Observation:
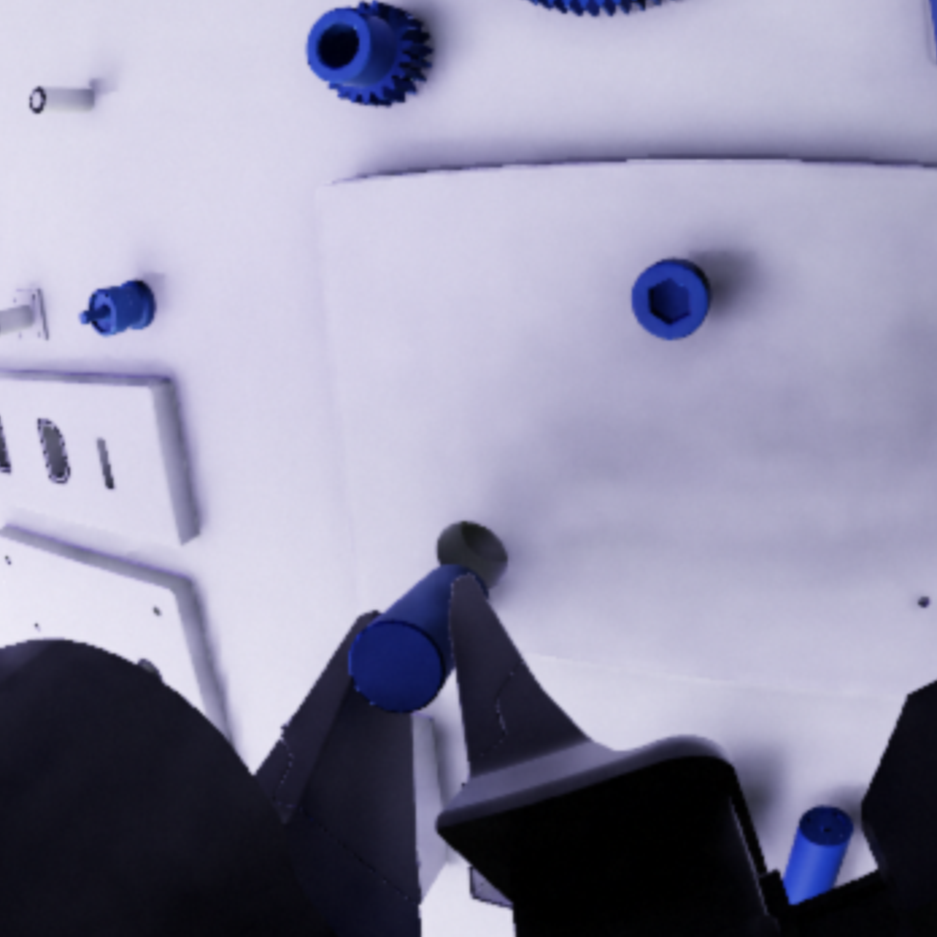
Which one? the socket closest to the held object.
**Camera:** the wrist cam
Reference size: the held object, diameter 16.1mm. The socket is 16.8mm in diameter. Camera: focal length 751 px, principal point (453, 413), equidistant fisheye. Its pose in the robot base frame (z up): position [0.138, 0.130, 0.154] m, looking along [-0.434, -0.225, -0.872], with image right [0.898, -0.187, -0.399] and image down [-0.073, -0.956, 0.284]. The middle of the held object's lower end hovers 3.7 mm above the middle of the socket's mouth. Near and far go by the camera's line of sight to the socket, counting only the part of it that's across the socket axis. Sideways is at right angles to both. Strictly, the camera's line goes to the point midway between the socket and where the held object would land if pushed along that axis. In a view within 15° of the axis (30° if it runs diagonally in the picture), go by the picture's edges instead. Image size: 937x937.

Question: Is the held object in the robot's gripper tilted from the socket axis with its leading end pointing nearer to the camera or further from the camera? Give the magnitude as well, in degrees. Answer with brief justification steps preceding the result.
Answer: Leading end at (453, 599)
30 mm back along its center line: (422, 636)
If it were straight, that would be at (390, 674)
The difference has a component of 41.7 px nearer to the camera
At about 3.75 px/mm, that's 41.7 / 3.75 = 11.1 mm
Its tail end leans asin(11.1 / 30) = 22° that way, so its leading end points further from the camera
Final answer: further, 22 degrees
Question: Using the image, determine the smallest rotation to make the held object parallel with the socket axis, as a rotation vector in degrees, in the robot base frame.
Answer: [16, -15, 0]
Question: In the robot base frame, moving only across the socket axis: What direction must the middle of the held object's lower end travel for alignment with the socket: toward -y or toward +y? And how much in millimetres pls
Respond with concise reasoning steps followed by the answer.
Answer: Move to the right ≈ -3.0 mm, along [0.71, -0.71, 0.00]
Move further from the camera ≈ -9.3 mm, along [-0.71, -0.71, 0.00]
y: -3.0 × -0.71 + -9.3 × -0.71 = 8.7 mm
Final answer: +y, 8.7 mm
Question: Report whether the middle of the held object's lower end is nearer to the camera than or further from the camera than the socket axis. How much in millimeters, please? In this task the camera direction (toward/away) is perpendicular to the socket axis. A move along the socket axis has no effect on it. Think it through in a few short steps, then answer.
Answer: Leading end at (453, 599), socket at (471, 556)
Gap along the axis ≈ 3.7 mm
Pushed straight in, it lands at (460, 591)
Its miss has a component of 33.4 px further from the camera
Scale that way ≈ 3.58 px/mm
Offset = 33.4 / 3.58 = 9.3 mm
Final answer: further, 9.3 mm
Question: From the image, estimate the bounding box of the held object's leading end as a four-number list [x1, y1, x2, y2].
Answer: [418, 563, 489, 633]
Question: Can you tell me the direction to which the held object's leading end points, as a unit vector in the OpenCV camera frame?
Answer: [0.19, 0.01, 0.98]
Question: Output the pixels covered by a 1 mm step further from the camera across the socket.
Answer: 3.7
